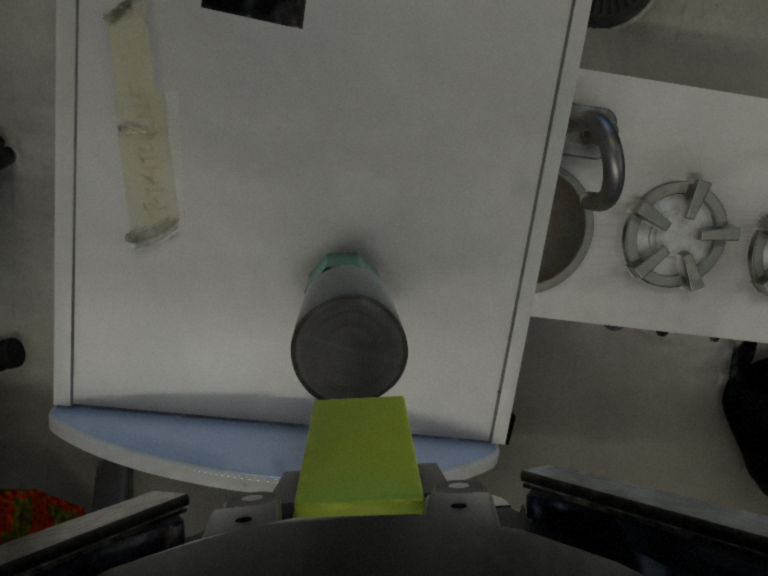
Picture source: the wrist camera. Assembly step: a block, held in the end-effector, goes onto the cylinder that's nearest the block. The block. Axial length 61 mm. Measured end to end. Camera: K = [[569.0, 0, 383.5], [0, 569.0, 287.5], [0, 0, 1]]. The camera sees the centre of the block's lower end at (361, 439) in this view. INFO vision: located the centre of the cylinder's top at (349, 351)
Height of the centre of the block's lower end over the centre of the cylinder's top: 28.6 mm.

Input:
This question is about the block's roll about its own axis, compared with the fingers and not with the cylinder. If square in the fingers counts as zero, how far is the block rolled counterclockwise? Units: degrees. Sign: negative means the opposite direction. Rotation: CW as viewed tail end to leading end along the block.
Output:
0
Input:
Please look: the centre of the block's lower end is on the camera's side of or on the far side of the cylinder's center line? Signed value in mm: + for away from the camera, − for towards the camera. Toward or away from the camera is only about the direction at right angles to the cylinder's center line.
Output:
20.5
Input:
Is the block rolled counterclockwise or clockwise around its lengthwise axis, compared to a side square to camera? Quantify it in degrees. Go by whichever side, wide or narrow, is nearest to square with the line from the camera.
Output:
counterclockwise, 2 deg
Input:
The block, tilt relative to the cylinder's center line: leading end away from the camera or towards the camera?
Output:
away
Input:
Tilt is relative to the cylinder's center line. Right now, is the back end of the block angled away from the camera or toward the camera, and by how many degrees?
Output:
Toward the camera, 2 degrees
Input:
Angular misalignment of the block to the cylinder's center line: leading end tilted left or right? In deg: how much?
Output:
right, 2 deg
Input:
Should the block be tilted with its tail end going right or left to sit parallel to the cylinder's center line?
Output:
right
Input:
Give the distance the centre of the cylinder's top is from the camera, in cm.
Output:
21.3 cm
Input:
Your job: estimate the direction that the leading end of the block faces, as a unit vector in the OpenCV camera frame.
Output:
[-0.04, -0.20, 0.98]
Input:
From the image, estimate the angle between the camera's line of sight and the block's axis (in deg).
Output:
26 deg
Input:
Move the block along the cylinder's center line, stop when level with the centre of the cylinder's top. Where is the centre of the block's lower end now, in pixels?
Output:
(358, 402)
